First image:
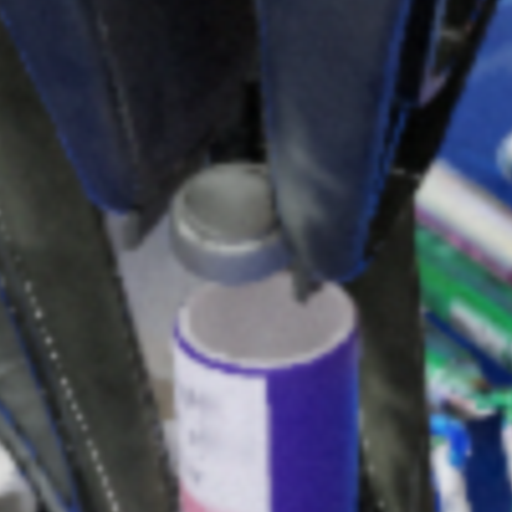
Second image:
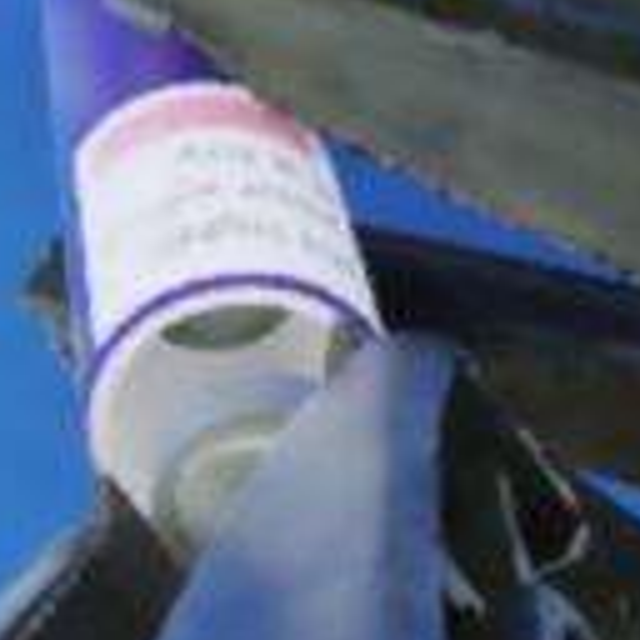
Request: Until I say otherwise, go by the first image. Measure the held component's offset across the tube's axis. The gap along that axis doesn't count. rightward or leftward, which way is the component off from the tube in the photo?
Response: leftward

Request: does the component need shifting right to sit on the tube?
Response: yes

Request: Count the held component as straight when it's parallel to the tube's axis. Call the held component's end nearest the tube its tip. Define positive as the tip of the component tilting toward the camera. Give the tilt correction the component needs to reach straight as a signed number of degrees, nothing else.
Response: 14
